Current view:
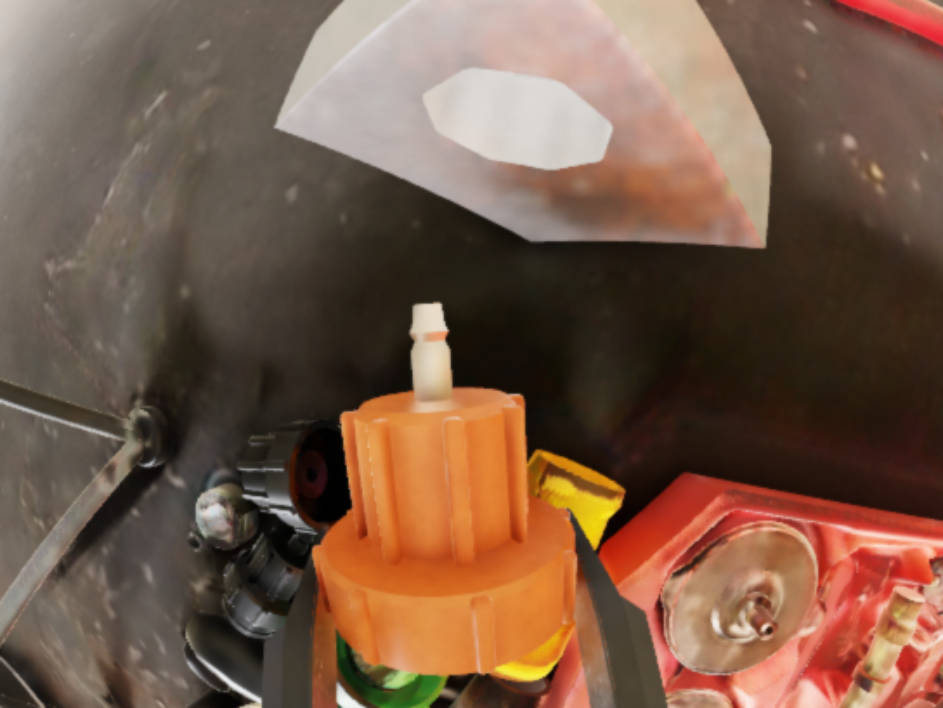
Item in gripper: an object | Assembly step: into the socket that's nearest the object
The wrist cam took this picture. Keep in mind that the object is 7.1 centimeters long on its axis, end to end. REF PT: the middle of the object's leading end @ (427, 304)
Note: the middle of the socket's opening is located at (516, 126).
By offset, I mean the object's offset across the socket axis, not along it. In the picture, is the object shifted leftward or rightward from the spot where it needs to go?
It's shifted leftward.
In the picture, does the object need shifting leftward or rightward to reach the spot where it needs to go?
It needs shifting rightward.
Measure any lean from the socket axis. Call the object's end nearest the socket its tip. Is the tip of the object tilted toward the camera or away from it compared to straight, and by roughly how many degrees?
Toward the camera, 3°
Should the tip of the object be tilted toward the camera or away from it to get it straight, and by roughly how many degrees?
Away from the camera, 3°
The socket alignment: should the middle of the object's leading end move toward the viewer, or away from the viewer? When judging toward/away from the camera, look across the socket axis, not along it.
Toward
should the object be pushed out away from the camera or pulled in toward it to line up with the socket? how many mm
pulled in toward the camera, 6 mm
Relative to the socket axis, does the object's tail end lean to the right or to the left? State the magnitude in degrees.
Right, 17 degrees
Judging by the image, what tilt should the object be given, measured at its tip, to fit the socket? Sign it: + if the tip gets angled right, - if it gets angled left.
17°
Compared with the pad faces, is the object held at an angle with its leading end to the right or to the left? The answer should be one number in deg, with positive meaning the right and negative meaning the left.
-1
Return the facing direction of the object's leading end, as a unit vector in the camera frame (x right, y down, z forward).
[-0.06, -0.99, -0.16]
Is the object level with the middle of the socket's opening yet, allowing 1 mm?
No
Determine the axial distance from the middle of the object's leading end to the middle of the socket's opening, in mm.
44 mm
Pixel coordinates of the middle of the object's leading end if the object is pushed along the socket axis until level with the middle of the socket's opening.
(473, 128)
